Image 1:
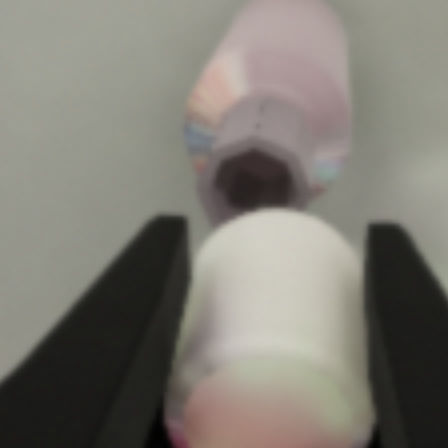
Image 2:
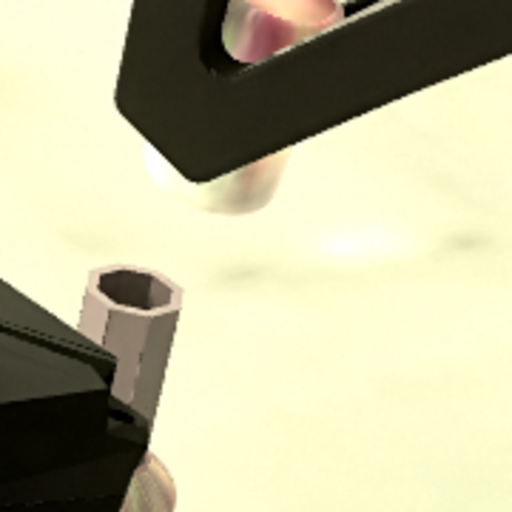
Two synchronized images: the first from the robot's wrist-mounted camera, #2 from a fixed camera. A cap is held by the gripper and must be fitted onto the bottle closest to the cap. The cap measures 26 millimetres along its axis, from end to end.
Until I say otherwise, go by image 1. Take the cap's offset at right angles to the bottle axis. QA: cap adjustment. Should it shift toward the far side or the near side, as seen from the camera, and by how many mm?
Near side, 4.1 mm
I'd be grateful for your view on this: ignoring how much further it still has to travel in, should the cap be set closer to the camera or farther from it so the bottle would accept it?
closer
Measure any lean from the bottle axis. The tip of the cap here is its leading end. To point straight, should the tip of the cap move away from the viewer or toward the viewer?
away
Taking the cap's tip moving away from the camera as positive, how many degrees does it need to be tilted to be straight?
7.3°
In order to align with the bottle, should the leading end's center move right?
no
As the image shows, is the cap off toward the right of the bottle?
Yes
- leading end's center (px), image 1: (278, 280)
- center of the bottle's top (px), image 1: (254, 191)
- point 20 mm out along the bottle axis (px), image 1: (240, 249)
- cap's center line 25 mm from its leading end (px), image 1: (268, 421)
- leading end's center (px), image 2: (206, 179)
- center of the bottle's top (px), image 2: (135, 289)
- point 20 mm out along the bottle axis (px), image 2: (167, 143)
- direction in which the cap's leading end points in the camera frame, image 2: [-0.27, 0.71, 0.65]
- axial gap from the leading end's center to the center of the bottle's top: 15.7 mm
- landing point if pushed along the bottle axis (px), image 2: (180, 293)
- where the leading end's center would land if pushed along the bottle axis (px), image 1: (284, 232)
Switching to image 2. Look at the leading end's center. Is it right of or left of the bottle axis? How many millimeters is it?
right, 5.5 mm
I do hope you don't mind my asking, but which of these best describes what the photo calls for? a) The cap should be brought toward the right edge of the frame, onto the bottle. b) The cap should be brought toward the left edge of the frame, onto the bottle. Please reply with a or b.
b
